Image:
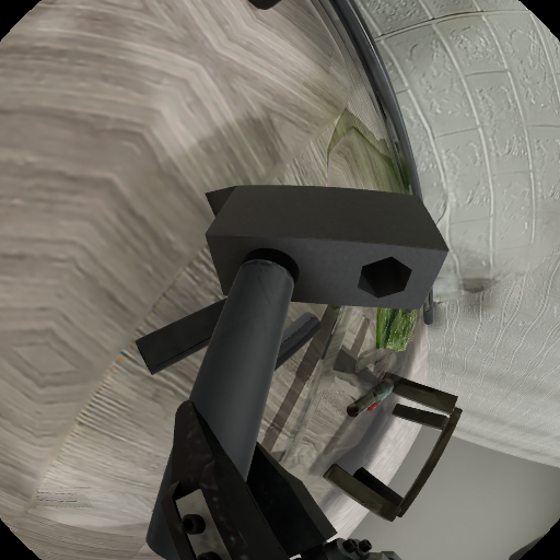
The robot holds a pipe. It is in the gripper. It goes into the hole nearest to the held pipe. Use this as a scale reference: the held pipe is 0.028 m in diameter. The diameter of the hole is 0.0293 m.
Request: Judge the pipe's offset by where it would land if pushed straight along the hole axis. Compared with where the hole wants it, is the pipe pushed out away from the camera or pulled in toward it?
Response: Pushed out

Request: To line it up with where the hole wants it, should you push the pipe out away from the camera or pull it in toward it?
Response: Pull in

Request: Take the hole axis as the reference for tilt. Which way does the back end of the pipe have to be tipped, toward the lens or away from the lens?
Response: Toward the lens

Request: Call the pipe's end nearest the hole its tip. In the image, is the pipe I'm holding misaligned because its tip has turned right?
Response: Yes

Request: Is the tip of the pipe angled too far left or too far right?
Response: Too far right
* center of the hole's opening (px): [270, 271]
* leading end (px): [266, 279]
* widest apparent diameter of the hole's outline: 59 px
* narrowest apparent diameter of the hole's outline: 42 px
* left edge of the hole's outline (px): [241, 263]
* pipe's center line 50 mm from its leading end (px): [235, 376]
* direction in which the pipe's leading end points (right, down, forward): [0.21, -0.75, 0.63]
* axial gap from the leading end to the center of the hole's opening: 4.8 mm
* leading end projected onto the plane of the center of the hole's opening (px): [267, 272]
